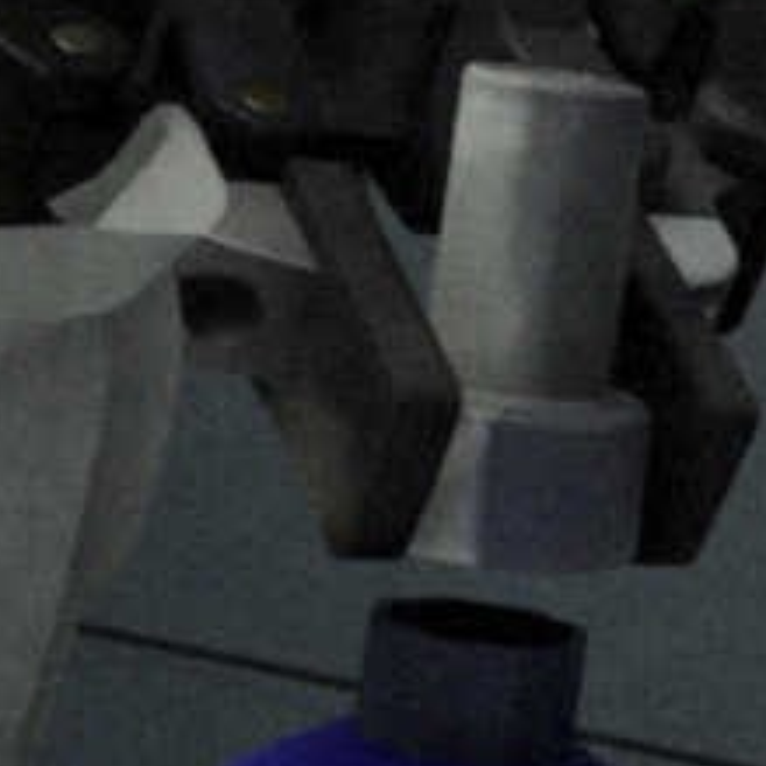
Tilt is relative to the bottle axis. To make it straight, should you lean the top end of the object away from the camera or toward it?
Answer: away
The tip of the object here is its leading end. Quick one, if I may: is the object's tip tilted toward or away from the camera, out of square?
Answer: Away
